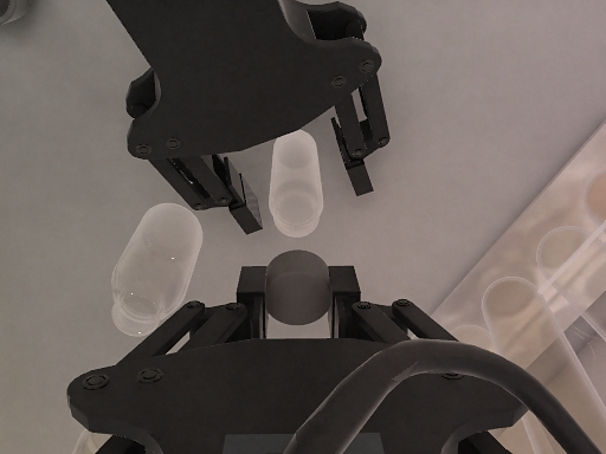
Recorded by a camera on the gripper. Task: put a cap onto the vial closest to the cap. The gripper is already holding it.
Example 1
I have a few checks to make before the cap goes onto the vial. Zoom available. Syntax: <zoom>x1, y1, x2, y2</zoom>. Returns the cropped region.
<zoom>230, 160, 410, 340</zoom>
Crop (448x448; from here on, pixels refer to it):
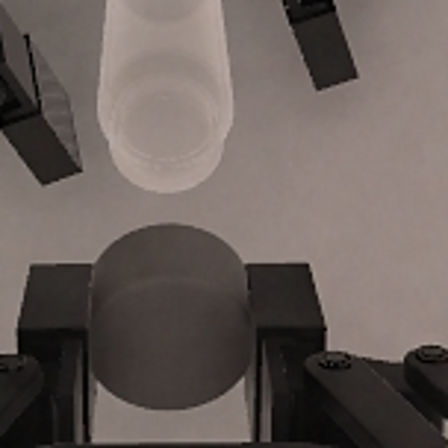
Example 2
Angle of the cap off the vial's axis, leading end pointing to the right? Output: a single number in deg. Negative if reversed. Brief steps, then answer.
Leading end at (168, 288)
10 mm back along its center line: (168, 336)
If it were straight, that would be at (169, 331)
The difference has a component of 0.8 px to the left
At about 8.39 px/mm, that's 0.8 / 8.39 = 0.1 mm
Its tail end leans asin(0.1 / 10) = 1° that way, so its leading end points to the right
Final answer: +1
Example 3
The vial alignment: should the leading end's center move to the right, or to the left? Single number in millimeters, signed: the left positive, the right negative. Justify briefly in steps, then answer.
Leading end at (168, 288), vial at (166, 146)
Gap along the axis ≈ 29.6 mm
Pushed straight on, it lands at (165, 182)
Its miss has a component of 1.9 px to the left
Scale that way ≈ 7.03 px/mm
Offset = 1.9 / 7.03 = 0.3 mm
Final answer: -0.3
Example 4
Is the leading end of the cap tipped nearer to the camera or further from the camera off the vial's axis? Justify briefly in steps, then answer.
Leading end at (168, 288)
10 mm back along its center line: (168, 336)
If it were straight, that would be at (169, 331)
The difference has a component of 5.9 px further from the camera
At about 7.07 px/mm, that's 5.9 / 7.07 = 0.8 mm
Its tail end leans asin(0.8 / 10) = 5° that way, so its leading end points nearer to the camera
Final answer: nearer
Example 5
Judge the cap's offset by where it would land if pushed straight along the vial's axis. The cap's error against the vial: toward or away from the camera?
Away
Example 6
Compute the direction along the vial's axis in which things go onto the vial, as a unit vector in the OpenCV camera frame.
[-0.02, -0.44, 0.90]
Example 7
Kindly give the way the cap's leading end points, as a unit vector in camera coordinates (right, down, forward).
[-0.01, -0.51, 0.86]
